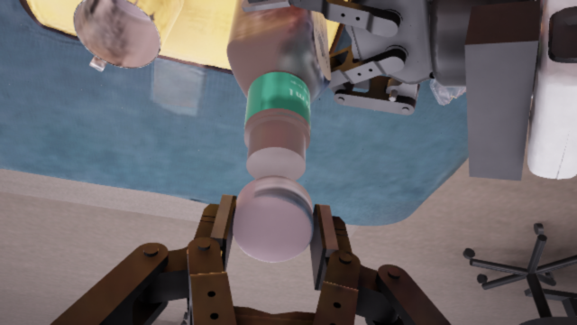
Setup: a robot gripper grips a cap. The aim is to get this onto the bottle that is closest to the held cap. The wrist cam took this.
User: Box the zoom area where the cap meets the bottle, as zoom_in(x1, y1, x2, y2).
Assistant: zoom_in(180, 140, 350, 310)
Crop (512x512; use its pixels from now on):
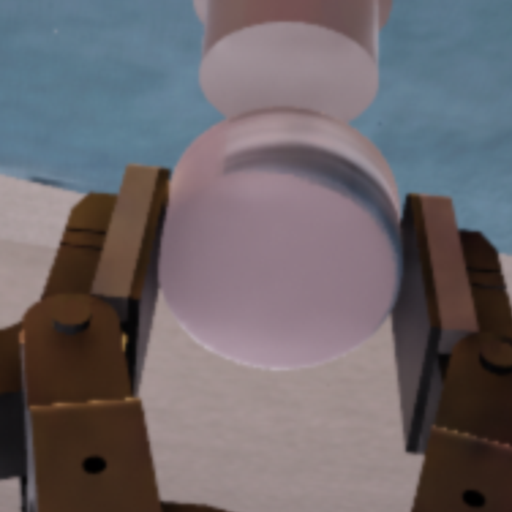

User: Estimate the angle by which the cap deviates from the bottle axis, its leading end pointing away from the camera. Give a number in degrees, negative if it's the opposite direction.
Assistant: 24

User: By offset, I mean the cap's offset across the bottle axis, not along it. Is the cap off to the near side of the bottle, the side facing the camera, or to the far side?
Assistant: far

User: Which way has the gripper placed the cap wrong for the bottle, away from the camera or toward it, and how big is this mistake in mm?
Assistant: Away from the camera, 8 mm.
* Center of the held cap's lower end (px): (283, 206)
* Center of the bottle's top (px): (289, 82)
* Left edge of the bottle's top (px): (198, 77)
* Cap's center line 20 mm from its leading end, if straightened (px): (277, 311)
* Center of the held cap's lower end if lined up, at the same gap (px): (283, 179)
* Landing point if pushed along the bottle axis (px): (288, 110)
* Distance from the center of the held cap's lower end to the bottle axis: 8 mm
